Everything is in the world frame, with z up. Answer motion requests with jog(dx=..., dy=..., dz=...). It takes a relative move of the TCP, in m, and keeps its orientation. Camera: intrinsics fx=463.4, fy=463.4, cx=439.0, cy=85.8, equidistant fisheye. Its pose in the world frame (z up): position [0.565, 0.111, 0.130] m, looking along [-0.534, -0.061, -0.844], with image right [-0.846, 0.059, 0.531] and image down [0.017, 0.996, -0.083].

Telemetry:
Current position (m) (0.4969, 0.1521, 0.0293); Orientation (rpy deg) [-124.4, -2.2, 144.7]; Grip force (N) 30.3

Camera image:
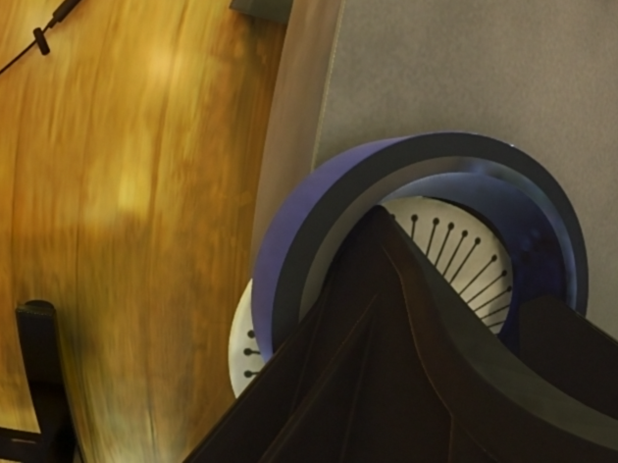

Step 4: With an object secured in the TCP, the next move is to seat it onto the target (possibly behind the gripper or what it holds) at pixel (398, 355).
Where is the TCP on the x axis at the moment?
0.4969
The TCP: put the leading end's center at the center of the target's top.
jog(dx=0.0036, dy=0.0222, dz=-0.0070)
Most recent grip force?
30.3 N
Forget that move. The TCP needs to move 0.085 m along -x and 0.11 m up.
jog(dx=-0.0850, dy=0.0000, dz=0.1100)
